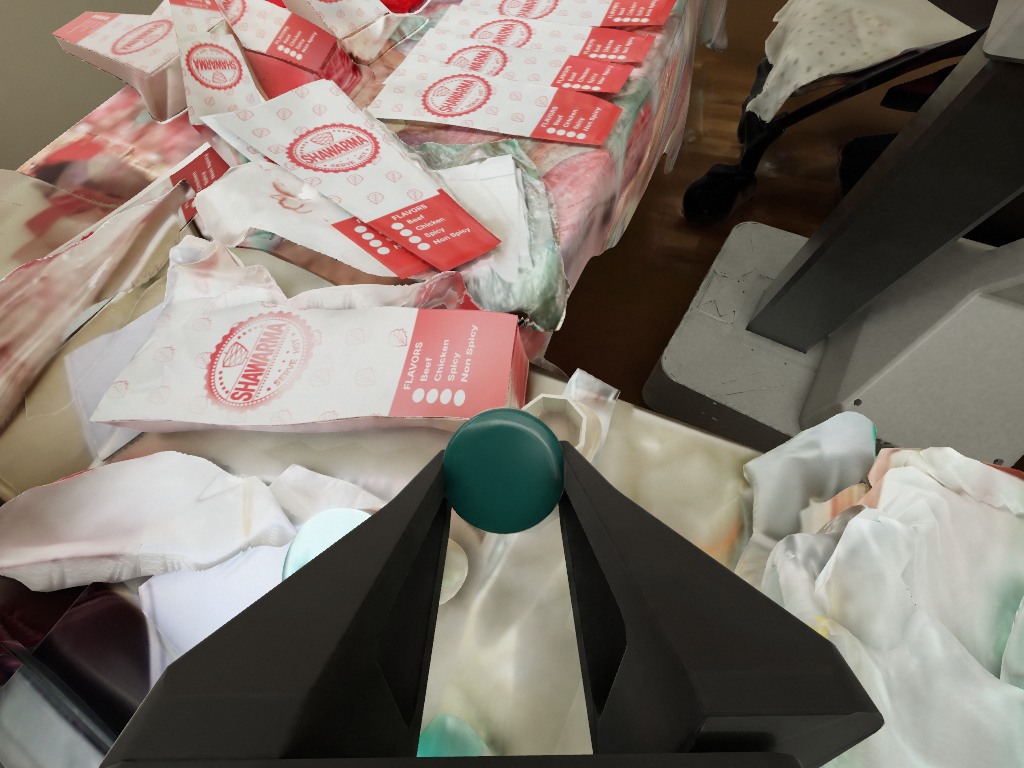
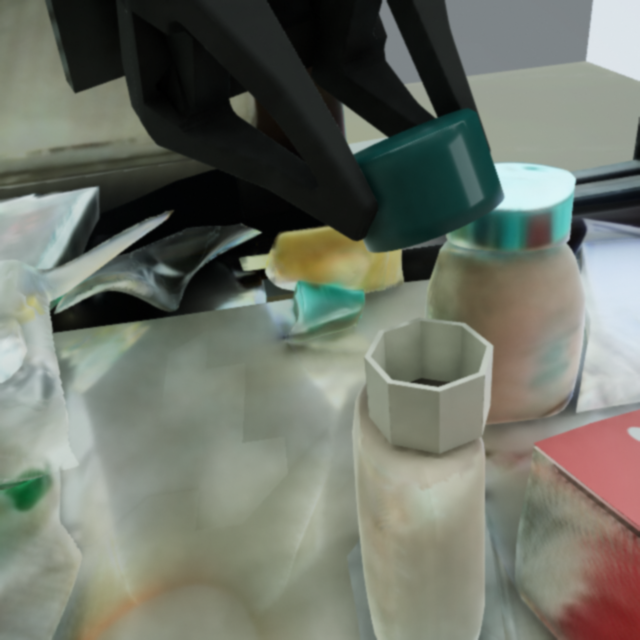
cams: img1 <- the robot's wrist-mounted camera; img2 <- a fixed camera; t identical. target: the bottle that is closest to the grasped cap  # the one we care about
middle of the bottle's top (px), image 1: (551, 426)
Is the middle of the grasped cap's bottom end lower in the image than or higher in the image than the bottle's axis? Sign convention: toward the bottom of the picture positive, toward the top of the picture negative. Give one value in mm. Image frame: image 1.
17
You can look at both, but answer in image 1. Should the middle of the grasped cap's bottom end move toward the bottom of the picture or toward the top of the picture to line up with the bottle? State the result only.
up
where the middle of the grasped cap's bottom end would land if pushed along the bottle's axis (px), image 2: (433, 299)
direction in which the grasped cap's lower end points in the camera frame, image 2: [0.39, 0.88, 0.27]
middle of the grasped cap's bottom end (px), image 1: (504, 458)
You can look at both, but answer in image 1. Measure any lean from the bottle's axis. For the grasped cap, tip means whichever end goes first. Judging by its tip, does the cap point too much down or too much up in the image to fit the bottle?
up
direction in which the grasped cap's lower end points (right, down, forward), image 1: [-0.02, 0.03, 1.00]
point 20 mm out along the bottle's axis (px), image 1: (550, 410)
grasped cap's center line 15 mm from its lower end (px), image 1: (504, 467)
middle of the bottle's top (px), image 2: (428, 351)
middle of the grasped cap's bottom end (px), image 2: (433, 221)
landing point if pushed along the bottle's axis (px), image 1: (511, 469)
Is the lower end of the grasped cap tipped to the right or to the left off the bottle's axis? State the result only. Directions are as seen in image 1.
left
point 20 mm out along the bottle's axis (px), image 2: (428, 276)
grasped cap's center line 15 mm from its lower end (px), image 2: (412, 164)
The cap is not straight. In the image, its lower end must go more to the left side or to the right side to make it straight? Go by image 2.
left
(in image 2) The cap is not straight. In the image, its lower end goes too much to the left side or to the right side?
right
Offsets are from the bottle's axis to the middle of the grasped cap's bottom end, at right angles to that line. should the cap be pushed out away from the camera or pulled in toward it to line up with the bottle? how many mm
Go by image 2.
pulled in toward the camera, 24 mm
